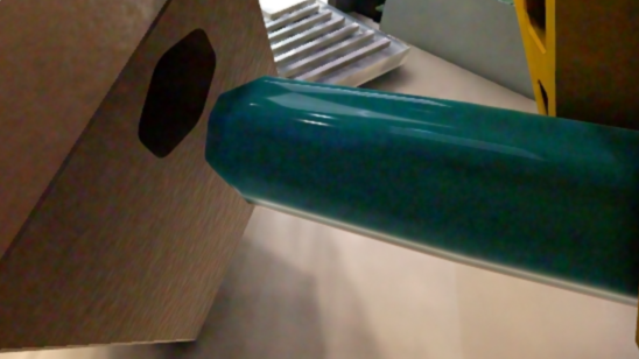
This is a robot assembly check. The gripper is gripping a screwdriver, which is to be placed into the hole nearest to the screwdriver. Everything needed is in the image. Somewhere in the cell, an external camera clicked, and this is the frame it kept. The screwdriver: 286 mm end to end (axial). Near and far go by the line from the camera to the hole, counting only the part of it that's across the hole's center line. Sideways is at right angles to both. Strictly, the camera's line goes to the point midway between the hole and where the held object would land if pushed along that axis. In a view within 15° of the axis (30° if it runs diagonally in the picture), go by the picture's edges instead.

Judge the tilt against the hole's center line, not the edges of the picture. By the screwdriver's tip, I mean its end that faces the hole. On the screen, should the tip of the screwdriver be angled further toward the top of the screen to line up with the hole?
Yes

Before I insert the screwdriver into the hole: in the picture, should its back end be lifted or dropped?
Dropped

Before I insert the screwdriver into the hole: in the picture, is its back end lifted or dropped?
Lifted

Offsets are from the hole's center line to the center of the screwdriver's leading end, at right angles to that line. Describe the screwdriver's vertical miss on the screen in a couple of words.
Too far down

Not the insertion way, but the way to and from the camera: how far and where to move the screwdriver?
1.6 mm farther from the camera

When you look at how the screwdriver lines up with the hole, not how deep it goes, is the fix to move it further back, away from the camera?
Yes

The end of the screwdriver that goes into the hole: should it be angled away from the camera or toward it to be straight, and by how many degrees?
Away from the camera, 5°
